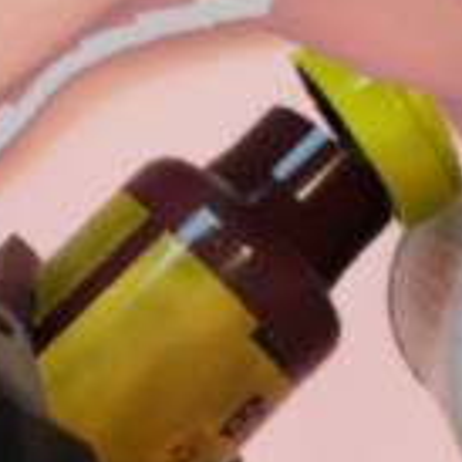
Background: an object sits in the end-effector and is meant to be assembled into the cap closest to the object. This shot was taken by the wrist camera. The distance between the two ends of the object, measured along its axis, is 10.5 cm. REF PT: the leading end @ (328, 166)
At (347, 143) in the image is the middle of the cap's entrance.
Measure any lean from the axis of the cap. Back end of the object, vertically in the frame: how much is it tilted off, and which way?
12°, down

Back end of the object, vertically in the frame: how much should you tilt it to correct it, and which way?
12°, up

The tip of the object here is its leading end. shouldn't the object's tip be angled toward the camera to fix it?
yes
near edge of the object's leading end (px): (346, 150)
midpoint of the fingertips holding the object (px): (92, 368)
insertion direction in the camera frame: [0.83, -0.55, -0.10]
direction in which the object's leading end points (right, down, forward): [0.71, -0.70, 0.13]
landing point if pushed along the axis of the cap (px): (352, 150)
